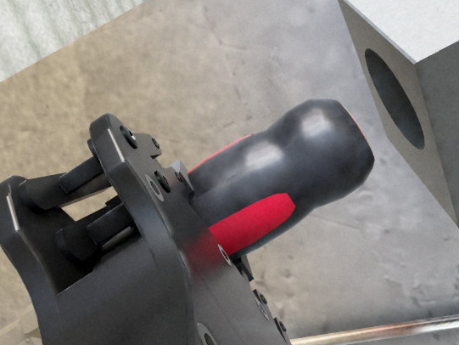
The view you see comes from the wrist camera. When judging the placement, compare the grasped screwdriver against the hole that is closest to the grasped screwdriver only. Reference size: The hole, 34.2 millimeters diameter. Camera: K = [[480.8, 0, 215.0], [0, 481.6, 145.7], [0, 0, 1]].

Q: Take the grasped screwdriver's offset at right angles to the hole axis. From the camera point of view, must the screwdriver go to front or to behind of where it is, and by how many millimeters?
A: To behind, 2.8 mm
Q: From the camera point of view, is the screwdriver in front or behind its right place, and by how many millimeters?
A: In front, 2.8 mm
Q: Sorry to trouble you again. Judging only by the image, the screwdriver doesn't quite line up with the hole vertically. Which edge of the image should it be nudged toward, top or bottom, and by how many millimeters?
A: Top, 2.7 mm
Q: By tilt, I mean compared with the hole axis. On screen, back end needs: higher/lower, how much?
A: Higher, 4°
